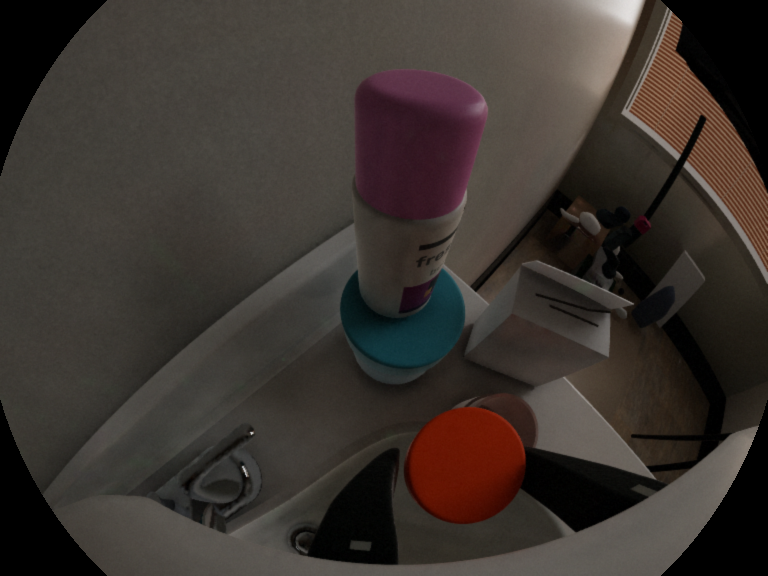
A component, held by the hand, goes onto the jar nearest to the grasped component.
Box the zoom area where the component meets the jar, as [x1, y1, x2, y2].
[290, 246, 620, 576]
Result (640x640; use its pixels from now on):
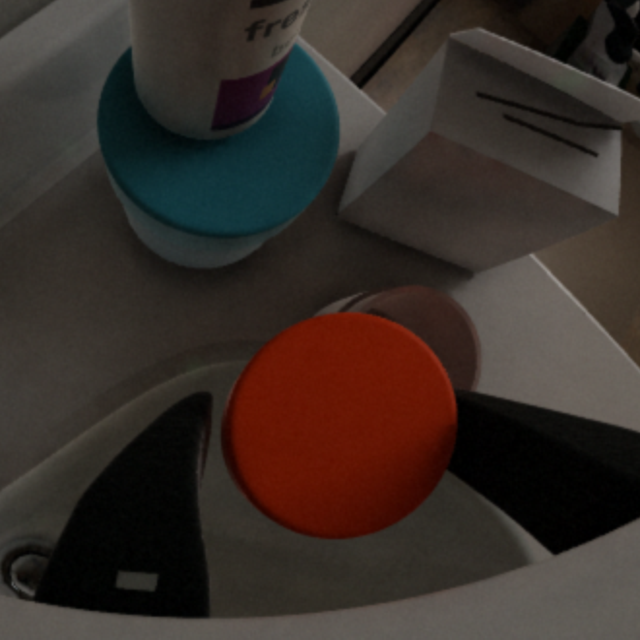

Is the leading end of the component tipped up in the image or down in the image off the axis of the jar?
down

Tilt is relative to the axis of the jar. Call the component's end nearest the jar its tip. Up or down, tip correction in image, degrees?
Up 10°

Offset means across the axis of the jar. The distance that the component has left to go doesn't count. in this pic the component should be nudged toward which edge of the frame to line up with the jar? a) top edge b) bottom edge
a

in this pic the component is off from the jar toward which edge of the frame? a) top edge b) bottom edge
b

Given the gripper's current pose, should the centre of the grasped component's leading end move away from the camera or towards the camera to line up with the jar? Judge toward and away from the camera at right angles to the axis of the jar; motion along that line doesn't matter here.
away

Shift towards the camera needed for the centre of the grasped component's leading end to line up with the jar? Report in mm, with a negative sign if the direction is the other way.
-28.0

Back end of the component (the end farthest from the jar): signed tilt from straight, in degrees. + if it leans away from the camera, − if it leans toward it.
-5°

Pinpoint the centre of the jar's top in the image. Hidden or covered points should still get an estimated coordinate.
(412, 365)

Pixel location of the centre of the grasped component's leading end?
(330, 428)

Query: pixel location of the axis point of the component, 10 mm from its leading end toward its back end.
(340, 426)

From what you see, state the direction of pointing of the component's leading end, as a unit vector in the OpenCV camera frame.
[0.00, 0.64, 0.77]

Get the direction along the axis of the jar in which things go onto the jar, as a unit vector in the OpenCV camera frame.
[-0.04, 0.48, 0.88]

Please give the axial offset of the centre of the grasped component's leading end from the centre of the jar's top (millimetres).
18.6

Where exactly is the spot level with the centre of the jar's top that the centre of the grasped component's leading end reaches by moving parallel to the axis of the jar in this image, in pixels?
(310, 420)

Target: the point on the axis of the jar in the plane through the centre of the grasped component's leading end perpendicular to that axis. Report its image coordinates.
(442, 365)
